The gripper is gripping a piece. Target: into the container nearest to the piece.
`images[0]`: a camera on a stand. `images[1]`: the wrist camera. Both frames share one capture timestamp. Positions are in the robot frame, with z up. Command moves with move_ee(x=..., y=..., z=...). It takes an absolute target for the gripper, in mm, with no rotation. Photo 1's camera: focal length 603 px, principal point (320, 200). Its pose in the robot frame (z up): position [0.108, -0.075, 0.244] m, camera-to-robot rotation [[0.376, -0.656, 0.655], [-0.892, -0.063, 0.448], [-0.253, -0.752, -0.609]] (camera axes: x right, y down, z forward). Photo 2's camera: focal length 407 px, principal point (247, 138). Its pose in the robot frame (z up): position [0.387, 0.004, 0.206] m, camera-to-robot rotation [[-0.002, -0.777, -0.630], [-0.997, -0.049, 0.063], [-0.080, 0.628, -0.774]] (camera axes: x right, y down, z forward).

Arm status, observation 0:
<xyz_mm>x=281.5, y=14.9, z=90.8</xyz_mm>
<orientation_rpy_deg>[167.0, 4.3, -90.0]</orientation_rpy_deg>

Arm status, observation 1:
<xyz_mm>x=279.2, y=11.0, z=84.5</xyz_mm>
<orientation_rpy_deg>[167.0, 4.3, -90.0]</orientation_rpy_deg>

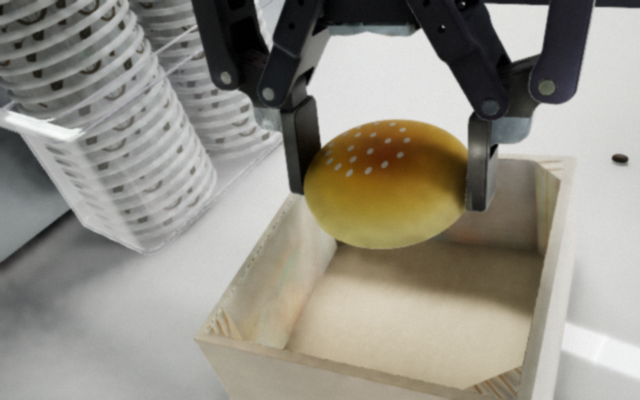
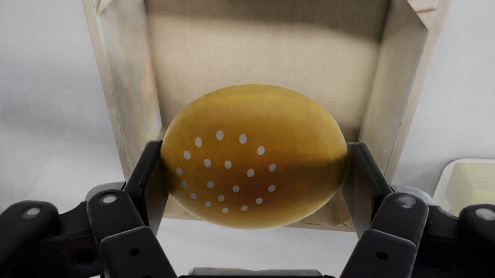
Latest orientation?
[167.0, 4.3, -90.0]
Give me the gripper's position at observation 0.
x=281.5, y=14.9, z=90.8
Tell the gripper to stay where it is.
move_ee(x=279.2, y=11.0, z=84.5)
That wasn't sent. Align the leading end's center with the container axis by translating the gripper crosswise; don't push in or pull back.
move_ee(x=273.0, y=11.9, z=84.5)
